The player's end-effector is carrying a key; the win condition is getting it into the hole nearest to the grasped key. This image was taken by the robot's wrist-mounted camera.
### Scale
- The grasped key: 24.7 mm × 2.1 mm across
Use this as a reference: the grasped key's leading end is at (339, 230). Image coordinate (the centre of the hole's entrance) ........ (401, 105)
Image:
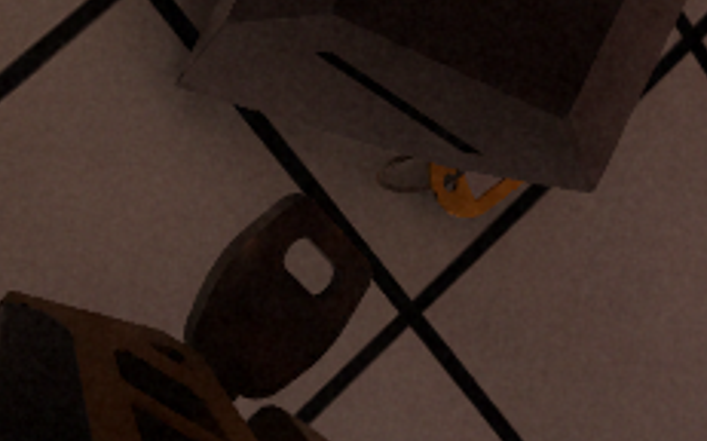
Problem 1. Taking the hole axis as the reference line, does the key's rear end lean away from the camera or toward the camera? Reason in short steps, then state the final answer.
If it were straight, the key would be seen about 85° from end-on
It's seen about 81° from end-on
Its rear end leans 85 - 81 = 4° toward the camera, so its leading end points away from the camera
Answer: Toward

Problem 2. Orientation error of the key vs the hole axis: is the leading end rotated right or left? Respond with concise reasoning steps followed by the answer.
Leading end at (339, 230)
20 mm back along its center line: (235, 357)
If it were straight, that would be at (266, 378)
The difference has a component of 36.5 px left
At about 8.46 px/mm, that's 36.5 / 8.46 = 4.3 mm
Its rear end leans asin(4.3 / 20) = 12° that way, so its leading end points right
Answer: Right

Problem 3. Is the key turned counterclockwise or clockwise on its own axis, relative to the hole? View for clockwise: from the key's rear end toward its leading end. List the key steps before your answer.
Across its leading end, its midline runs from (333, 227) to (345, 234)
Matched to the hole, that would run from (335, 228) to (344, 232)
So it's rolled about 17° clockwise
Answer: Clockwise

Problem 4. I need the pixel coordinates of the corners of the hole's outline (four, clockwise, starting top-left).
(313, 52), (331, 52), (485, 155), (462, 152)

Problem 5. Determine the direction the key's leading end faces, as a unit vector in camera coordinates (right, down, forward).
[0.64, -0.76, 0.06]

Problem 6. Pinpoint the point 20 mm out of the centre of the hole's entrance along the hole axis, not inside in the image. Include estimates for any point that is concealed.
(330, 249)

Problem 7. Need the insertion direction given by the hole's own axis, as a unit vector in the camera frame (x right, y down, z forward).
[0.46, -0.89, 0.05]

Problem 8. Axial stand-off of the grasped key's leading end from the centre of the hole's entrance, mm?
17.4 mm

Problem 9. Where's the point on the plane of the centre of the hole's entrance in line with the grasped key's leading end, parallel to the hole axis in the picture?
(402, 104)

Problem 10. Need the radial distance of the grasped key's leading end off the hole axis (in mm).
0.4 mm
